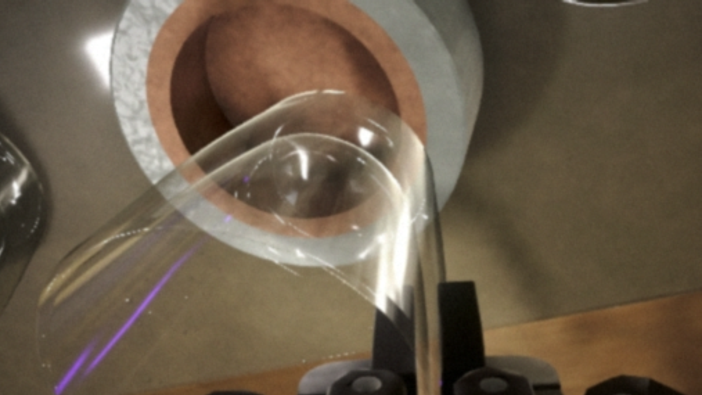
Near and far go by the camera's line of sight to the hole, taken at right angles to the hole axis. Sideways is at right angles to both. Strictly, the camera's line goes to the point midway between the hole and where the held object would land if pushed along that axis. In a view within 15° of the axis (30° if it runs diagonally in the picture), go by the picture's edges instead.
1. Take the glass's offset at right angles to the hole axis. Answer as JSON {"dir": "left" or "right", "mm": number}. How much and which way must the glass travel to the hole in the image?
{"dir": "left", "mm": 18.6}

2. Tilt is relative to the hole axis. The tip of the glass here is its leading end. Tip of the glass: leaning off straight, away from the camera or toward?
Toward
